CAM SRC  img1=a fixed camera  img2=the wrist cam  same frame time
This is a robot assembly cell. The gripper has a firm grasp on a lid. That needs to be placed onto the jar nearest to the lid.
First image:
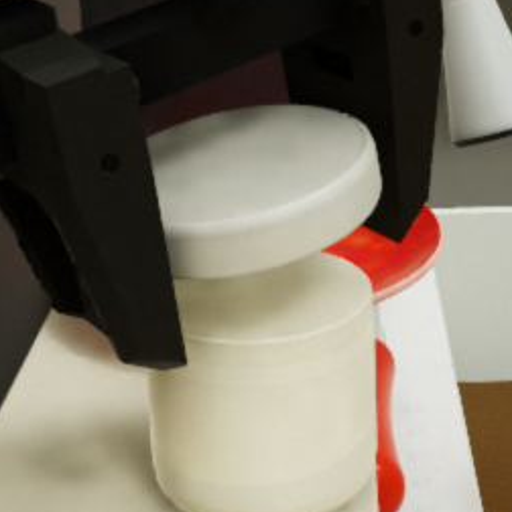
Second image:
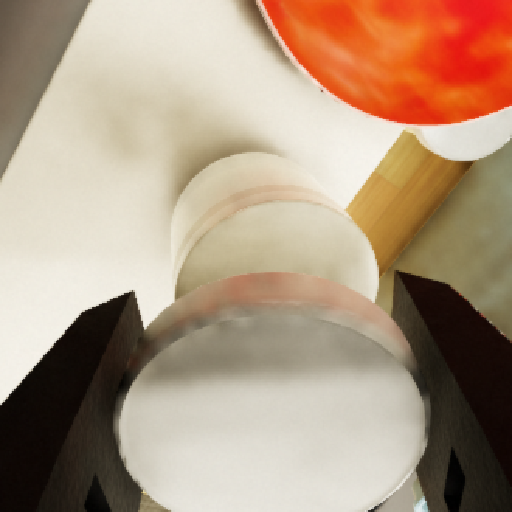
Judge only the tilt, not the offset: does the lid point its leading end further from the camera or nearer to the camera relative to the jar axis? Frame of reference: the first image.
Further
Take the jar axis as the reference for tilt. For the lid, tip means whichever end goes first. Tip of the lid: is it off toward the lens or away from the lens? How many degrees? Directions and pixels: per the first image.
Away from the lens, 5.7°
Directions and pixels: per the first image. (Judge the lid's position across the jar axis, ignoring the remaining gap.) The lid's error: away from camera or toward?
Toward the camera.
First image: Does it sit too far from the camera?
No.
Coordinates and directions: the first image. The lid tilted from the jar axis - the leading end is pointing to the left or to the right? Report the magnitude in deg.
Right, 8.4°
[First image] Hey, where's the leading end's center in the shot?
(244, 207)
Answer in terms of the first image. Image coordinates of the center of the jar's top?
(258, 289)
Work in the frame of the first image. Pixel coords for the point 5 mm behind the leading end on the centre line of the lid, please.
(238, 179)
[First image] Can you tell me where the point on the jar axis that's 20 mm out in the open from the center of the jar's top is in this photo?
(252, 179)
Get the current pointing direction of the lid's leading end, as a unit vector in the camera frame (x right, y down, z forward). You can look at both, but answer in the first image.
[0.16, 0.90, 0.40]
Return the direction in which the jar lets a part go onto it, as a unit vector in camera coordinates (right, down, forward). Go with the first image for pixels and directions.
[0.02, 0.95, 0.30]
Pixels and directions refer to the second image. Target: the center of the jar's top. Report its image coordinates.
(280, 298)
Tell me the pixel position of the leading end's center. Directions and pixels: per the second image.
(271, 395)
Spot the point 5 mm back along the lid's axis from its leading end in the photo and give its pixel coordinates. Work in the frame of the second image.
(272, 419)
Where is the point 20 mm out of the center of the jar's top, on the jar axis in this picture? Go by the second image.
(310, 368)
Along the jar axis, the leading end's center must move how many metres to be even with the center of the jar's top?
0.0181 m
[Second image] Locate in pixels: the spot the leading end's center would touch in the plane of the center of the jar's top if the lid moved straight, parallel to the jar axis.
(252, 328)
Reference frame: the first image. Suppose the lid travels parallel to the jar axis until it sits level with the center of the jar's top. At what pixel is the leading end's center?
(249, 309)
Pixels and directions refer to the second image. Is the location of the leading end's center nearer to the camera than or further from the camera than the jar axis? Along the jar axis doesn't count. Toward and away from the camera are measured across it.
Further
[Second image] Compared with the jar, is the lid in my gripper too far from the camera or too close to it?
It's too far from the camera.
